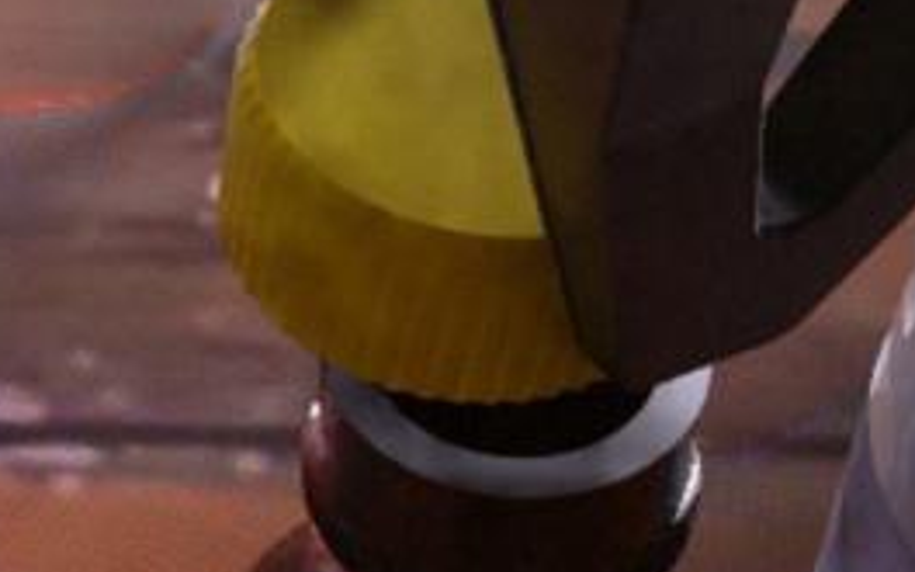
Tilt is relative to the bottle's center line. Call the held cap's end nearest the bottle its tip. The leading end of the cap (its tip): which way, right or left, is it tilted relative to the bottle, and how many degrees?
Left, 5°
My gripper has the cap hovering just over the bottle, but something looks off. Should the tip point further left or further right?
Further right.
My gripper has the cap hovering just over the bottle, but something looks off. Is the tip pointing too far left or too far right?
Too far left.
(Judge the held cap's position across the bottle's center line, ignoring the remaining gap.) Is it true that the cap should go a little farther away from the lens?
No
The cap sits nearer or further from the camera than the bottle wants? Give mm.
Further, 6 mm.
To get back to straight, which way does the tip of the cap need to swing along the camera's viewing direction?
Away from the camera
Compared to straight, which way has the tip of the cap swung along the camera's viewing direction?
Toward the camera
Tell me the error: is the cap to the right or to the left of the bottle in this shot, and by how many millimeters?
To the left, 5 millimeters
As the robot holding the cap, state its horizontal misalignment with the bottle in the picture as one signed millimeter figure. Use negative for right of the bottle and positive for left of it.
+5 mm
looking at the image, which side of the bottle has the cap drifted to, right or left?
left
